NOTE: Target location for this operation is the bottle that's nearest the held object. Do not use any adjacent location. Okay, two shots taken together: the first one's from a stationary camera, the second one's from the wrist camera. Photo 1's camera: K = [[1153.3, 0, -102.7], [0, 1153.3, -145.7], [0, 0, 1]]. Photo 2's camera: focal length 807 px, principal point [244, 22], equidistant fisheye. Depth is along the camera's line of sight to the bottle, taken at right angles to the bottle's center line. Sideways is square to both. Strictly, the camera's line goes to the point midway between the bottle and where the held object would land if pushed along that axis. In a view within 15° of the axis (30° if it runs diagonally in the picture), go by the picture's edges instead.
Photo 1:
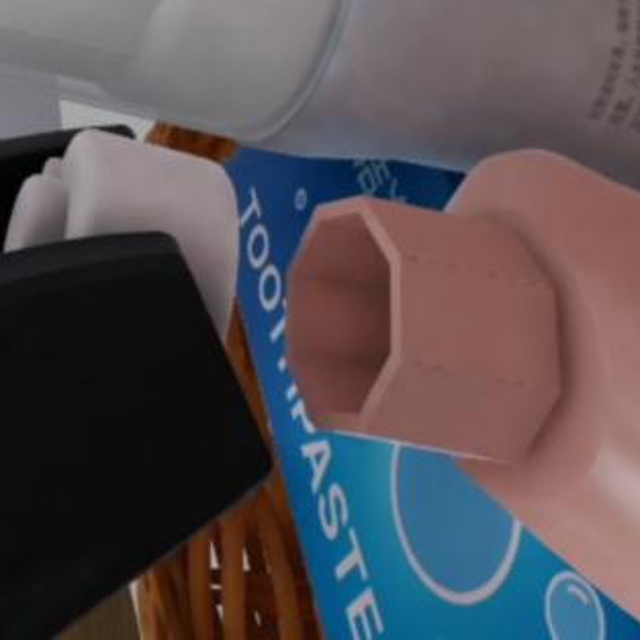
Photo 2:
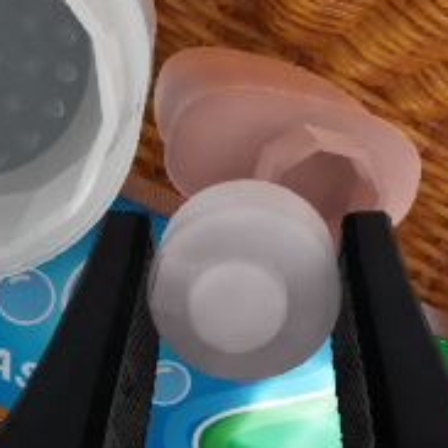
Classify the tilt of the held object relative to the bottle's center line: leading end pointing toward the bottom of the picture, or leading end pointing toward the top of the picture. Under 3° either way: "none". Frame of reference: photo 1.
Down

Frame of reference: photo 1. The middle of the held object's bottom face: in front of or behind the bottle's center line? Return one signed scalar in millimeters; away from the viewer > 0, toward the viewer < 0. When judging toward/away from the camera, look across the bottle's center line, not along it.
+14.3

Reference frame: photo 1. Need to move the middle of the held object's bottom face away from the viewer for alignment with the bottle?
No

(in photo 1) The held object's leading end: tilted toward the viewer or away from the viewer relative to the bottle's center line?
Toward

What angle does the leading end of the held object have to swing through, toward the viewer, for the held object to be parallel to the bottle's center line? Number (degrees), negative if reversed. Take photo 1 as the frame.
-7.6
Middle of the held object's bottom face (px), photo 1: [197, 293]
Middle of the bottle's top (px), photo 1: [338, 312]
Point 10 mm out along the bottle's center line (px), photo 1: [229, 290]
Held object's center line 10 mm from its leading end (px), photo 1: [97, 266]
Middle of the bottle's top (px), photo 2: [326, 204]
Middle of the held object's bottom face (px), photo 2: [247, 261]
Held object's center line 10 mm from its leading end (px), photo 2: [244, 286]
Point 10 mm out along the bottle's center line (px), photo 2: [340, 224]
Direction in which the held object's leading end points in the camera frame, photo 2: [0.03, -0.05, 1.00]
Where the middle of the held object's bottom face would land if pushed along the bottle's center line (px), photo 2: [242, 246]
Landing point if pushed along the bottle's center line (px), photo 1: [261, 306]
